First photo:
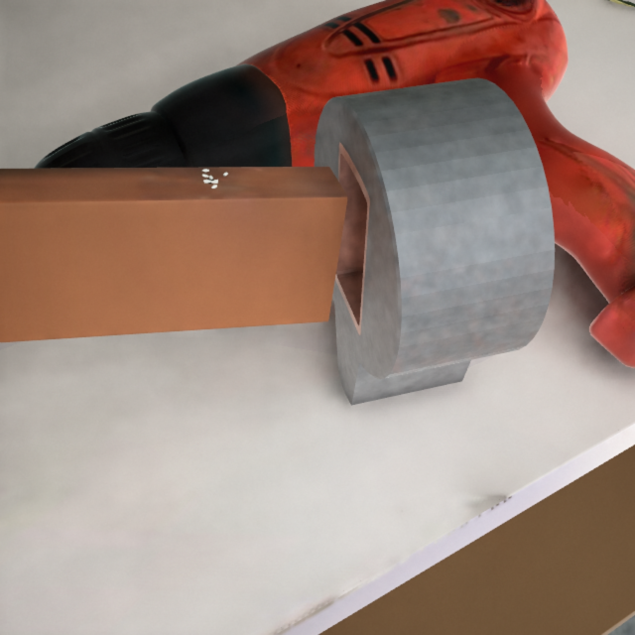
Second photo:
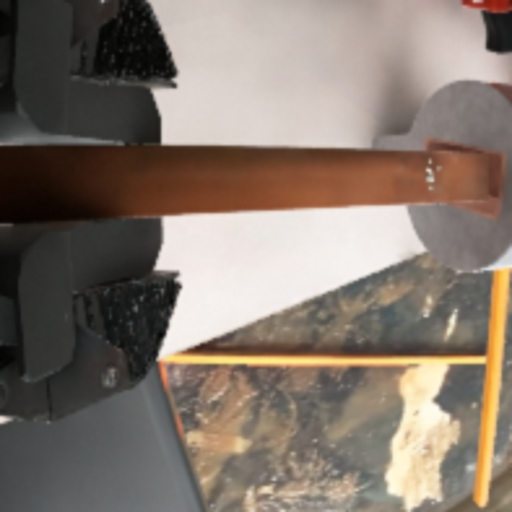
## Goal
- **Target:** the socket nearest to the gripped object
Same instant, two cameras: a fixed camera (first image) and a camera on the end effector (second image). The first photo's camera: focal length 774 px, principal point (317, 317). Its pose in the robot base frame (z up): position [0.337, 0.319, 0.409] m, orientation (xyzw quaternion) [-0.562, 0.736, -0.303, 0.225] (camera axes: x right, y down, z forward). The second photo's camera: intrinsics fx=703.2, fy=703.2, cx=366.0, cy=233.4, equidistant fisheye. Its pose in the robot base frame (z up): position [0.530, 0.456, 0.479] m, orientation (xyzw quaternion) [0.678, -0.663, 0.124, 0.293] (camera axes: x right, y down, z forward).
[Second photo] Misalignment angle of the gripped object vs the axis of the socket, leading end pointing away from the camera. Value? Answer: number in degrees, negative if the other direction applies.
8.7

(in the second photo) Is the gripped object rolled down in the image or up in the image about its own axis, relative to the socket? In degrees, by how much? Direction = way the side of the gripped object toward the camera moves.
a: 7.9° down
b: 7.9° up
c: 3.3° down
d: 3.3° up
b

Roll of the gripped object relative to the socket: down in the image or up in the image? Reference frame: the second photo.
up

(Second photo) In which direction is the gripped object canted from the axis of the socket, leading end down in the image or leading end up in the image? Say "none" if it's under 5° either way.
none

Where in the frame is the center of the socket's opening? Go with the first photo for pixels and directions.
(350, 241)

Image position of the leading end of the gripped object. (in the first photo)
(328, 245)

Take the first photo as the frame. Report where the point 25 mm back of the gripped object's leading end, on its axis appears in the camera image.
(239, 248)

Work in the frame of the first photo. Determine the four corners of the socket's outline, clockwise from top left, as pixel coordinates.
(340, 149), (367, 200), (359, 327), (336, 274)

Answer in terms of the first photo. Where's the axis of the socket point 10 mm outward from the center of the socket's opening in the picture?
(315, 247)

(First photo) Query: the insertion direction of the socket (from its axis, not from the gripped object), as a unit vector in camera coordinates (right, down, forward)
[0.96, -0.19, 0.19]

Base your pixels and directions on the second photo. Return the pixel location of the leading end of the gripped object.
(448, 176)

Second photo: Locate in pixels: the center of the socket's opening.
(460, 175)

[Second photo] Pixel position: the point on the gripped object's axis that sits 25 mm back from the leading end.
(405, 176)

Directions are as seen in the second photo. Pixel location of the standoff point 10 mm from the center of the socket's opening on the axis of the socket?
(441, 175)

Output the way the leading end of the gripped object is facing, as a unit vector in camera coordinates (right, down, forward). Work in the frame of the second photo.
[0.73, -0.06, 0.68]

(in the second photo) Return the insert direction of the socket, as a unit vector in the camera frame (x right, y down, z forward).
[0.83, -0.05, 0.56]

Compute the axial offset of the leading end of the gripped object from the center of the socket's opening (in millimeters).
6.4

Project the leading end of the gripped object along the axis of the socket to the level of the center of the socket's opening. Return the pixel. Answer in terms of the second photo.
(460, 176)

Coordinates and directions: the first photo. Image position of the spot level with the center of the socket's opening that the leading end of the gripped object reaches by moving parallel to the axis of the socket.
(350, 241)

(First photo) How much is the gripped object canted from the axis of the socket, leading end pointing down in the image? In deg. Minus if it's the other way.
7.5

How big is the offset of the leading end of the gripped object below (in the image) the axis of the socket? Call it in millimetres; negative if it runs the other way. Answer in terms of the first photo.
0.0
